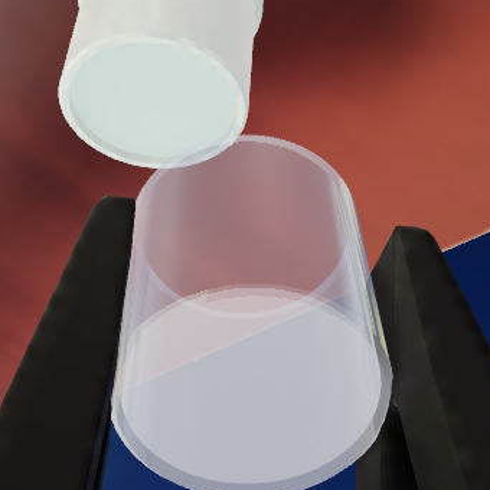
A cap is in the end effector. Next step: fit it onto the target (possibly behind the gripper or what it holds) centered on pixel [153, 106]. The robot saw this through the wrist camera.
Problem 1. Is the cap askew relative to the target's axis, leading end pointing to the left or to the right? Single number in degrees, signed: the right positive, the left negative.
-2

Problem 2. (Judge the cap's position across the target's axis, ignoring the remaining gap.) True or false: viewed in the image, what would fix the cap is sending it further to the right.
False

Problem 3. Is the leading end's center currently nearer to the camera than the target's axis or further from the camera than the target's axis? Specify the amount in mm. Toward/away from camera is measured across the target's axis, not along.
4.3 mm further

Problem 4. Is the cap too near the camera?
No

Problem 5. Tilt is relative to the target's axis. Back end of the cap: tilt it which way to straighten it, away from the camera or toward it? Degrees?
Away from the camera, 16°

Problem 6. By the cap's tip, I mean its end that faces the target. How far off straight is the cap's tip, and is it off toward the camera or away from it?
16°, away from the camera
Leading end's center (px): (244, 231)
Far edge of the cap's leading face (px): (233, 319)
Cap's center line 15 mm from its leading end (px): (248, 325)
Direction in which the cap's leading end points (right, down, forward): [-0.03, -0.43, 0.90]
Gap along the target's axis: 13.5 mm
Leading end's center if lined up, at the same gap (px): (138, 195)
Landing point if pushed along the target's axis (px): (249, 142)
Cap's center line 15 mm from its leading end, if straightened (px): (237, 353)
